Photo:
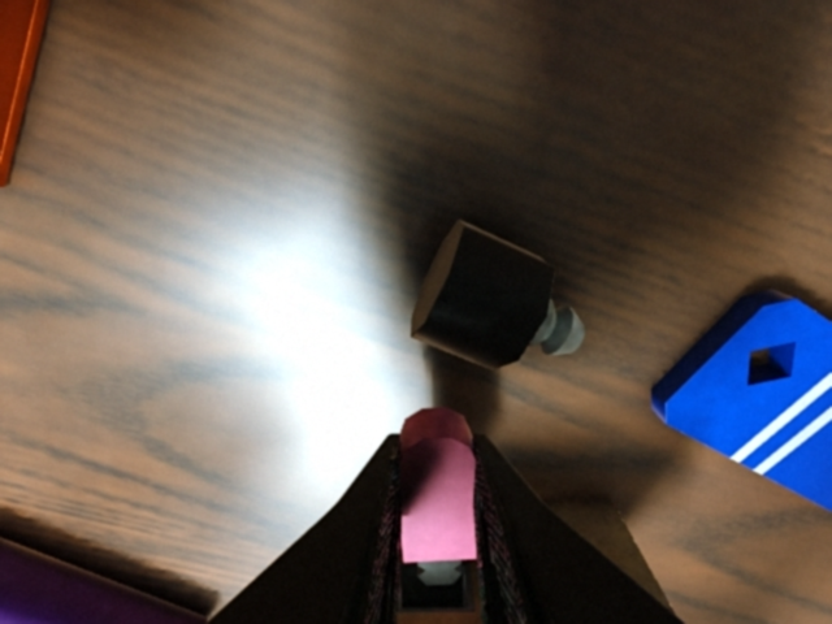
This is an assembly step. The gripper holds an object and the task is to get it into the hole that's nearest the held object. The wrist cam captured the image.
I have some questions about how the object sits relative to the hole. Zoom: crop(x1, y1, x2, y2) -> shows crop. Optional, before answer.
crop(290, 294, 620, 624)
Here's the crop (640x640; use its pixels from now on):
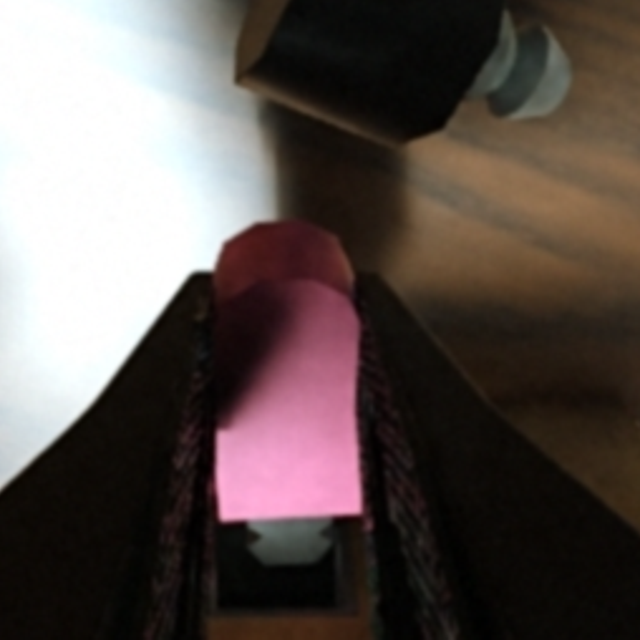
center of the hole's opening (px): (275, 565)
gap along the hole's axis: 7.6 mm
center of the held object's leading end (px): (289, 548)
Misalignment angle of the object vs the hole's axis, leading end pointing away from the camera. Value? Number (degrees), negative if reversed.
0
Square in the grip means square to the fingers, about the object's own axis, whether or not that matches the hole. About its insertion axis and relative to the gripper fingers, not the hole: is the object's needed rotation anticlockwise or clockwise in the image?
clockwise
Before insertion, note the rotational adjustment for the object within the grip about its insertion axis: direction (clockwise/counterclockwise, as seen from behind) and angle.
Clockwise, 3°
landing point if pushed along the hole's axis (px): (290, 578)
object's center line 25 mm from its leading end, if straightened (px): (288, 436)
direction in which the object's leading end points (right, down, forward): [0.04, 0.92, 0.40]
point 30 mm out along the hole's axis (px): (272, 437)
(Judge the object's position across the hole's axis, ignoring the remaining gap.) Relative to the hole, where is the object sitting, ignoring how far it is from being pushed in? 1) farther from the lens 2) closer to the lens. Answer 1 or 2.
2
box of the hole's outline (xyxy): [208, 525, 345, 608]
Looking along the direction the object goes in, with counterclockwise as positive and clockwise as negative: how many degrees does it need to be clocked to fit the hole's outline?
-2°
